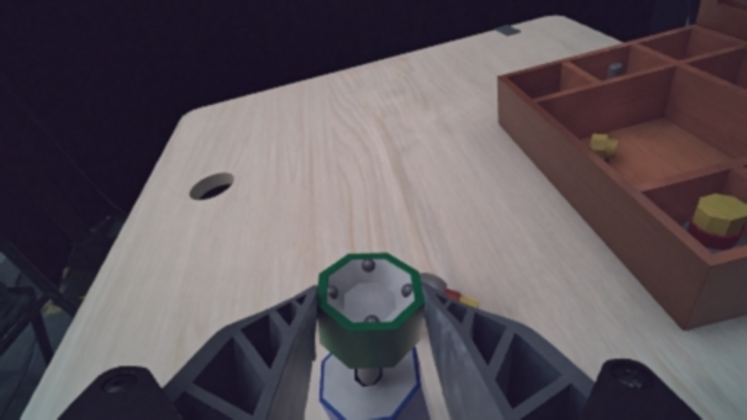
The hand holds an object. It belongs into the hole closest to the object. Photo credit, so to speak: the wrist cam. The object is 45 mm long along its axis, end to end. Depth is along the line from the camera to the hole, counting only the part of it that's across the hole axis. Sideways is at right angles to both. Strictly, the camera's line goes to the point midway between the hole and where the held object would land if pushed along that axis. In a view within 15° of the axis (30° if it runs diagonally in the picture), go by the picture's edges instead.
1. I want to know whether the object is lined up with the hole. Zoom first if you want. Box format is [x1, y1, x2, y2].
[290, 270, 440, 420]
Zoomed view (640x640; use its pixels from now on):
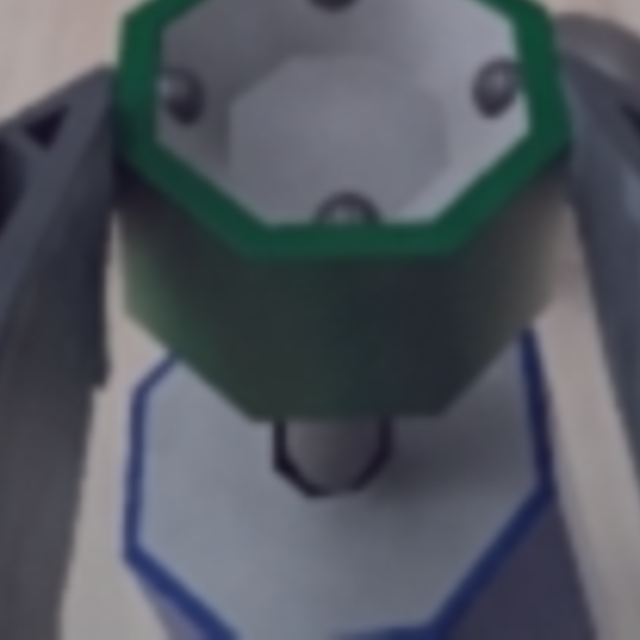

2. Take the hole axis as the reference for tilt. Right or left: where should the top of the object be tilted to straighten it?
left

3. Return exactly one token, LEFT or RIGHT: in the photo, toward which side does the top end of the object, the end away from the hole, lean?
RIGHT

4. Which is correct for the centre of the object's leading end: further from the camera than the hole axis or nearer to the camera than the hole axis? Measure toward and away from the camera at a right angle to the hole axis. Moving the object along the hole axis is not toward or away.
Nearer

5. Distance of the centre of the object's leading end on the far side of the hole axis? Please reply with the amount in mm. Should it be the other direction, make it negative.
-2.7
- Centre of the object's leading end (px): (331, 461)
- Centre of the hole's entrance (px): (333, 436)
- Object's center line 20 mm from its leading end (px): (335, 307)
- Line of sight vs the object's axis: 32°
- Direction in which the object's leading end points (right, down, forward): [-0.02, 0.81, 0.58]
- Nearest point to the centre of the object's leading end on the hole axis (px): (330, 428)
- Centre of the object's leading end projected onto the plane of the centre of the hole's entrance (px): (335, 469)
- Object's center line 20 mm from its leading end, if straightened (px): (274, 323)
